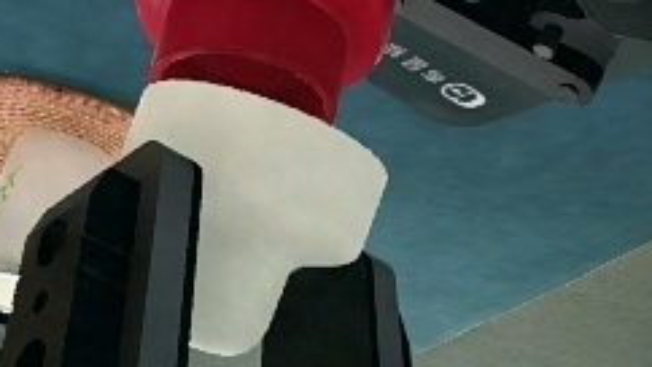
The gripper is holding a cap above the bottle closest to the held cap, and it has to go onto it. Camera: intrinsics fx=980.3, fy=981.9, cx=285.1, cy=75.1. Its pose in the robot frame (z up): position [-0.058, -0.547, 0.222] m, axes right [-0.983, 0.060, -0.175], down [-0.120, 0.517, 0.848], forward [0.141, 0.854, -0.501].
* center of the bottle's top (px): (242, 100)
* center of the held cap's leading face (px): (265, 137)
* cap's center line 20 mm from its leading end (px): (218, 263)
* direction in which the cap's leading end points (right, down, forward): [0.33, -0.89, 0.32]
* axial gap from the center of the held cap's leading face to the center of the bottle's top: 0.6 cm
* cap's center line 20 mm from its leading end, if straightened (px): (238, 262)
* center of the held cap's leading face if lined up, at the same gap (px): (234, 135)
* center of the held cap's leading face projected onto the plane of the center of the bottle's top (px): (272, 101)
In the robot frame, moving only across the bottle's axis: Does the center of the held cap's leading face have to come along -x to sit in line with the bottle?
no
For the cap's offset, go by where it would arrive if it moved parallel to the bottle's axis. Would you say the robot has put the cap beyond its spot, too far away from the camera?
No
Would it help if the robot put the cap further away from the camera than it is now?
Yes
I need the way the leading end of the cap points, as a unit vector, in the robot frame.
[-0.17, -0.16, -0.97]
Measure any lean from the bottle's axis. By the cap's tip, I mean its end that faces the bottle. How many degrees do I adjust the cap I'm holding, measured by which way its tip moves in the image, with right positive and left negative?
-8°
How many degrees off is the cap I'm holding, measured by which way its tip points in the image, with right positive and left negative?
8°
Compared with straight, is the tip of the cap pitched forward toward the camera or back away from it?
The tip is pitched forward toward the camera.
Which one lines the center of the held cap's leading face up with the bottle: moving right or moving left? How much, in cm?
0.5 cm left
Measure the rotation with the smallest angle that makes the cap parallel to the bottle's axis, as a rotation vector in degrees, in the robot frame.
[9, -10, 0]
